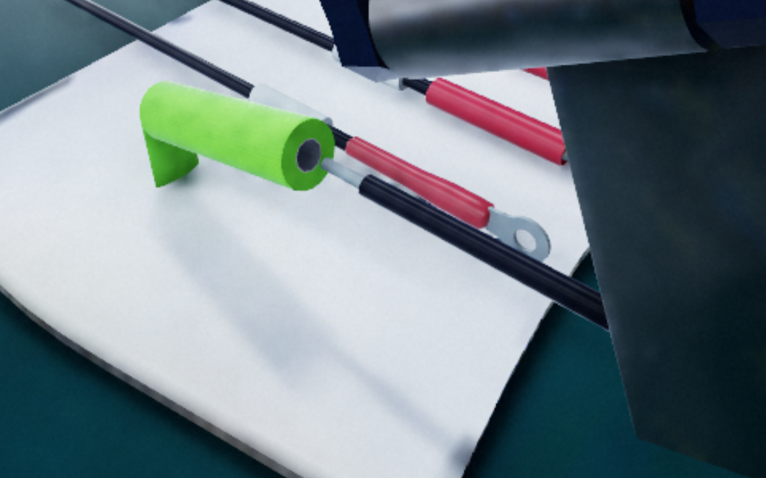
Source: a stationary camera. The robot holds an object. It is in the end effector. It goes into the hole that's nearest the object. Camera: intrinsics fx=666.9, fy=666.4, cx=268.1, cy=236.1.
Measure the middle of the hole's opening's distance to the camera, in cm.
12.1 cm
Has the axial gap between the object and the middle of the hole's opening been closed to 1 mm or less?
Yes
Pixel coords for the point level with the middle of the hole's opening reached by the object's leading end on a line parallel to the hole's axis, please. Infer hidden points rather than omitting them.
x=323, y=162
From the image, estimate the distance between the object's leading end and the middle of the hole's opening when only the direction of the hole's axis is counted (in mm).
0.5
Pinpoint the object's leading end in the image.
x=325, y=163
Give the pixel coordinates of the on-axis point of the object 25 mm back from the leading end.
x=436, y=222
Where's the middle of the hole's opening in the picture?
x=308, y=155
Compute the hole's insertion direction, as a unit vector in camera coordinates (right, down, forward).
[-0.65, -0.30, 0.70]
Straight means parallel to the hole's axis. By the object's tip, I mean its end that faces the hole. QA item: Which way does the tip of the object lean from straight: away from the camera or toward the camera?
The tip leans 6° toward the camera.
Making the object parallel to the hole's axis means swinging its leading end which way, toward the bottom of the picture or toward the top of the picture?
Down
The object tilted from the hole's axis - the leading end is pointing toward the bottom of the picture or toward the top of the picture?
Up
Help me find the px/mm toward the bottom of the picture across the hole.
5.6
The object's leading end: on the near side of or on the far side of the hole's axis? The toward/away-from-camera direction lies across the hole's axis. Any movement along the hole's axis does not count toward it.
Far side
